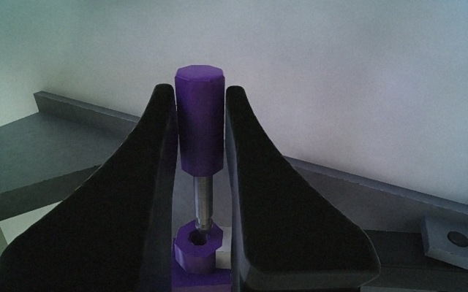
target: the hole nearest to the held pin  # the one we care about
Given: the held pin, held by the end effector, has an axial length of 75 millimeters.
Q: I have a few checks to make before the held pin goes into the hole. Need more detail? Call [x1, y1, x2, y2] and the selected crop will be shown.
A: [160, 180, 260, 280]
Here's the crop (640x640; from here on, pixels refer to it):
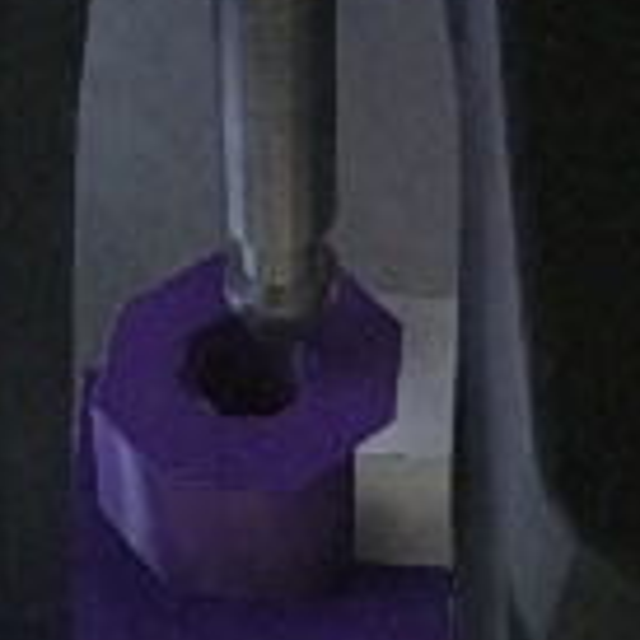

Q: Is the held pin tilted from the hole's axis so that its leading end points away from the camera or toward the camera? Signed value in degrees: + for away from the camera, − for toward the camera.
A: 2

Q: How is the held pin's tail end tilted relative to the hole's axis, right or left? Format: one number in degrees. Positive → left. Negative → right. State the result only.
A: 0

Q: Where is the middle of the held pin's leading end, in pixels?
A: (283, 326)

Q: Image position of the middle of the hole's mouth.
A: (253, 364)

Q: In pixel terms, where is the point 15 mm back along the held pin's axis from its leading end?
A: (278, 174)

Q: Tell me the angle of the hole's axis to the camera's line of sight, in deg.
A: 43

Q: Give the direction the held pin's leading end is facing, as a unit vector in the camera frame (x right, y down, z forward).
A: [-0.03, 0.85, 0.53]

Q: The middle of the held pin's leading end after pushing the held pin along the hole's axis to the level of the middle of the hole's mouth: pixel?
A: (283, 360)

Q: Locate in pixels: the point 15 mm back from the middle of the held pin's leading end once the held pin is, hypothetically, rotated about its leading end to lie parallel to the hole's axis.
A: (280, 168)
